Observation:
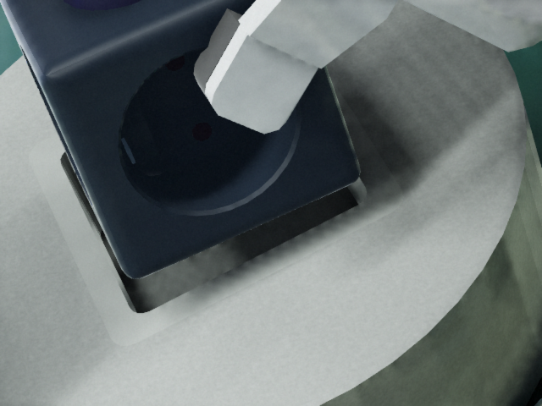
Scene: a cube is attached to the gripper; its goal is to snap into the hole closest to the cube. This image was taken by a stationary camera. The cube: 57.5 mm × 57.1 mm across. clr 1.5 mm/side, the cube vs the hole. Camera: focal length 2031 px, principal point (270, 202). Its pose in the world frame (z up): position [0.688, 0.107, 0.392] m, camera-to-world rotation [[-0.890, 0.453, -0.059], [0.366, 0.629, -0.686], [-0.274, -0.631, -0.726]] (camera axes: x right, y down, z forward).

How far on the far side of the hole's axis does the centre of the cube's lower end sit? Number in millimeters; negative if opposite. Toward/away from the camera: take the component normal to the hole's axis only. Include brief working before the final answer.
Lower end at (215, 178), hole at (208, 175)
Gap along the axis ≈ 7.5 mm
Pushed straight in, it lands at (224, 198)
Its miss has a component of 28.3 px closer to the camera
Scale that way ≈ 3.04 px/mm
Offset = 28.3 / 3.04 = 9.3 mm
=> -9.3

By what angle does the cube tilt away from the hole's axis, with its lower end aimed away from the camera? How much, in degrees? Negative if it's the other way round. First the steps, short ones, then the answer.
Lower end at (215, 178)
30 mm back along its center line: (173, 72)
If it were straight, that would be at (174, 90)
The difference has a component of 20.1 px farther from the camera
At about 3.05 px/mm, that's 20.1 / 3.05 = 6.6 mm
Its top leans asin(6.6 / 30) = 13° that way, so its lower end points closer to the camera
=> -13

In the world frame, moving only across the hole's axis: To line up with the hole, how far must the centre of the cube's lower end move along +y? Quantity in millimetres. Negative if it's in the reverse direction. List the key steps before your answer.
Move right ≈ -1.0 mm, along [-1.00, 0.05, 0.00]
Move farther from the camera ≈ 9.3 mm, along [-0.05, -1.00, 0.00]
y: -1.0 × 0.05 + 9.3 × -1.0 = -9.4 mm
=> -9.4

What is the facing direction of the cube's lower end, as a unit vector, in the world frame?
[0.06, 0.22, -0.97]

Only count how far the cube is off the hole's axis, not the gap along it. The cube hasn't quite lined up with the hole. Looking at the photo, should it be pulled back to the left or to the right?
It should be pulled back to the left.

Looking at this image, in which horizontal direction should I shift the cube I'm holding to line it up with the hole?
To the left.

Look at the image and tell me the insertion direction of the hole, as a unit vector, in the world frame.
[0.00, 0.00, -1.00]

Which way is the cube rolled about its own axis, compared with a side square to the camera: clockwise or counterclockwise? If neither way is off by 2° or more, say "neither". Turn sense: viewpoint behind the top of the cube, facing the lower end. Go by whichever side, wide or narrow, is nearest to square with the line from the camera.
counterclockwise

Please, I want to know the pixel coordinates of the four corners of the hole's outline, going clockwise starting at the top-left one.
(56, 154), (276, 44), (373, 196), (135, 318)

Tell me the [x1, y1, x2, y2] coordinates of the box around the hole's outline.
[56, 44, 373, 318]

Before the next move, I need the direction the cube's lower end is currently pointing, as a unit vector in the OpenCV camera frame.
[0.29, 0.78, 0.55]
